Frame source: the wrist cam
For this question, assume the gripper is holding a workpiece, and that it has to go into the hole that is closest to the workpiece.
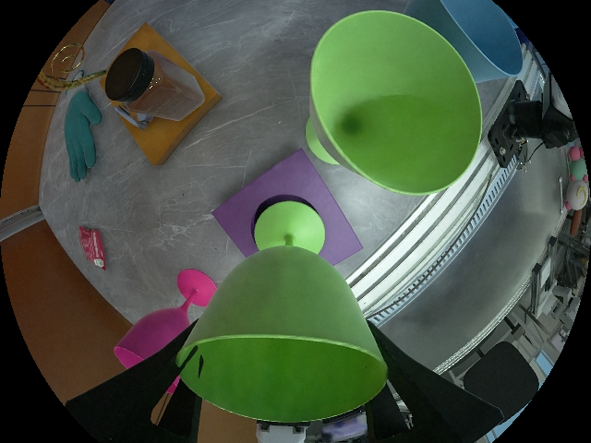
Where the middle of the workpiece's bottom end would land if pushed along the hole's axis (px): (289, 234)

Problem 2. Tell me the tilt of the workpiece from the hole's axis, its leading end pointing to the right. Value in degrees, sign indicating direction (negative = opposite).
-1
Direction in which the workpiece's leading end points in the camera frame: [0.00, -0.32, 0.95]

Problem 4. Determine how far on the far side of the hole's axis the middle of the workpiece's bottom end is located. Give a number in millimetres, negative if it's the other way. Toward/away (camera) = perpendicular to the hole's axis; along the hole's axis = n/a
5
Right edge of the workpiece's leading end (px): (324, 239)
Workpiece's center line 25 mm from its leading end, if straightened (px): (288, 245)
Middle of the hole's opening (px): (286, 229)
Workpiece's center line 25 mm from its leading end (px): (289, 245)
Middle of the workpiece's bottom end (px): (289, 235)
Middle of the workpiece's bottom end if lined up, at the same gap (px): (285, 230)
